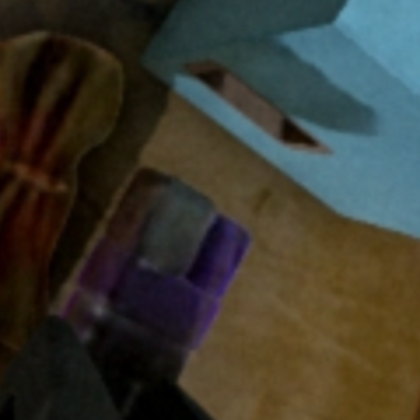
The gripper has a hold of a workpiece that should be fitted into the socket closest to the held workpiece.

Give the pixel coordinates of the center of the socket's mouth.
[254, 108]
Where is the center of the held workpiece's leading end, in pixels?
[199, 194]
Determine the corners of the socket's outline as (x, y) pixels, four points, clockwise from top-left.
[191, 73], [223, 69], [323, 147], [281, 142]
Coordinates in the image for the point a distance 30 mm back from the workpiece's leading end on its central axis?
[115, 352]
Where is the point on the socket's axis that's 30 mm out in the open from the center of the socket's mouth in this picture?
[166, 246]
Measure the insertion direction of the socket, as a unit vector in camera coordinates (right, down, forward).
[0.56, -0.82, 0.13]
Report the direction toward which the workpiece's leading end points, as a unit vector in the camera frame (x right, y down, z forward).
[0.49, -0.86, 0.14]
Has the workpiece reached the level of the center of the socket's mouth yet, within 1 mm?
no
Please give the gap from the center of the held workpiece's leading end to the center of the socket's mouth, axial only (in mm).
19.5 mm
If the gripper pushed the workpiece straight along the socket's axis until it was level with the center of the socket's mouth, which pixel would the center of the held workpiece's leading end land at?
[257, 103]
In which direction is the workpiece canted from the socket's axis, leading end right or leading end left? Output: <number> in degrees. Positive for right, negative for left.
-4.4
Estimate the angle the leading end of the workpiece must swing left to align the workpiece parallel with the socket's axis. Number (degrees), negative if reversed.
-4.4
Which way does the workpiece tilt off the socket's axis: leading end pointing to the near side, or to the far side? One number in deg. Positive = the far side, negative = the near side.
-0.7
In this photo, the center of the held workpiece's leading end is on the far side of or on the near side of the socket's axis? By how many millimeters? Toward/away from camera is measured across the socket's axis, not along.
Can't tell exactly from this view: somewhere between 9.0 mm to the near side and 2.0 mm to the far side. A closer look or another angle would help.
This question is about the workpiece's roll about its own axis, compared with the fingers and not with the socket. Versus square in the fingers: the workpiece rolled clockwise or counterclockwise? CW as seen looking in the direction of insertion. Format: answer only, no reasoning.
clockwise
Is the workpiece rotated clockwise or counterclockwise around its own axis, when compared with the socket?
clockwise
